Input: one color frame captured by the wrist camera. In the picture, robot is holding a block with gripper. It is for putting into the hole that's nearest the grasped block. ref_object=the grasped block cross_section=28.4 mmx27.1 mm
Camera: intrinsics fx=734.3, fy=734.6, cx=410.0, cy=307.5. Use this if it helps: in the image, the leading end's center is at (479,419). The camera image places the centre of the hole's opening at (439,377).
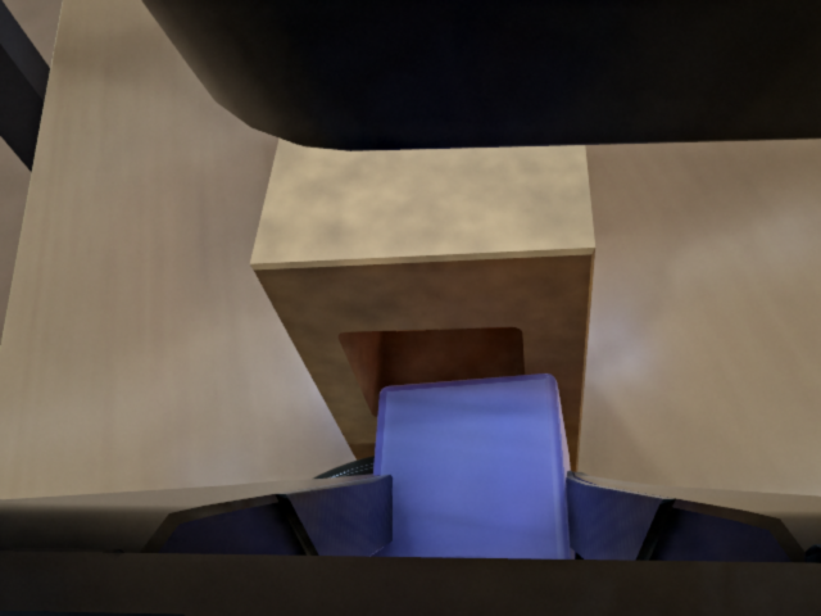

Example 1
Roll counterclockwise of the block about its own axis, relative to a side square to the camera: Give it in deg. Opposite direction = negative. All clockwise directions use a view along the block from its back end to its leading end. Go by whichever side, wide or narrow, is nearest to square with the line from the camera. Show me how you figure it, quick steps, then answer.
Across its leading end, its midline runs from (400,424) to (562,413)
Square to the camera, that would run from (398,418) to (562,419)
So it's rolled about 9° counterclockwise
So: +9

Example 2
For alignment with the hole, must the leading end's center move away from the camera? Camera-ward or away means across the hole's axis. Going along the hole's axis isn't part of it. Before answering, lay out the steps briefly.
Leading end at (479,419), hole at (439,377)
Gap along the axis ≈ 5.7 mm
Pushed straight in, it lands at (480,388)
Its miss has a component of 9.4 px away from the camera
Scale that way ≈ 2.85 px/mm
Offset = 9.4 / 2.85 = 3.3 mm
So: no

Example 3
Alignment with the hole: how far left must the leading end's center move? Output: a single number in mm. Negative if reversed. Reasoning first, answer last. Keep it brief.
Leading end at (479,419), hole at (439,377)
Gap along the axis ≈ 5.7 mm
Pushed straight in, it lands at (480,388)
Its miss has a component of 41.3 px right
Scale that way ≈ 5.97 px/mm
Offset = 41.3 / 5.97 = 6.9 mm
So: +6.9

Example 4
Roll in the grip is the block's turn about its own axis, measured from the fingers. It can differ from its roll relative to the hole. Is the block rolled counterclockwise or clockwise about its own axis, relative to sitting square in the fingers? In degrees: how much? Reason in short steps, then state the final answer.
Across its leading end, its midline runs from (400,424) to (562,413)
Square in the fingers, that would run from (398,419) to (562,419)
So it's rolled about 9° counterclockwise
So: counterclockwise, 9 deg

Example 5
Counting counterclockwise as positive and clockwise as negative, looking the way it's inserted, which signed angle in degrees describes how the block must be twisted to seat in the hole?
-5°

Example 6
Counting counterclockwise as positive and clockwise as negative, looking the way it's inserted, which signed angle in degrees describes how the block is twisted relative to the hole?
5°

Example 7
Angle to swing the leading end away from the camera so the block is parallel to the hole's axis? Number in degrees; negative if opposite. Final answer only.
-1

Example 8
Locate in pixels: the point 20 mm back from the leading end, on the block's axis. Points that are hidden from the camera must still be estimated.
(480,539)

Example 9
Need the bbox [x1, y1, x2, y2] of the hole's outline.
[335, 326, 527, 417]

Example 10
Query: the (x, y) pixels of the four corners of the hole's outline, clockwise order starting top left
(335,332), (522,326), (527,416), (373,417)

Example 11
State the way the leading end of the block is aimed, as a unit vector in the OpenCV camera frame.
[0.05, -0.81, 0.58]

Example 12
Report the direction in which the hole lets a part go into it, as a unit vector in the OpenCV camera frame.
[0.06, -0.83, 0.56]

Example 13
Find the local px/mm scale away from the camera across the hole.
2.9

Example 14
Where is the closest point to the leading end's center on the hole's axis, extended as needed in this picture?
(437,408)

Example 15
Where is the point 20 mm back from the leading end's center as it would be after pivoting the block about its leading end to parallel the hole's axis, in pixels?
(478,540)

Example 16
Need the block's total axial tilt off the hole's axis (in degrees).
2 deg
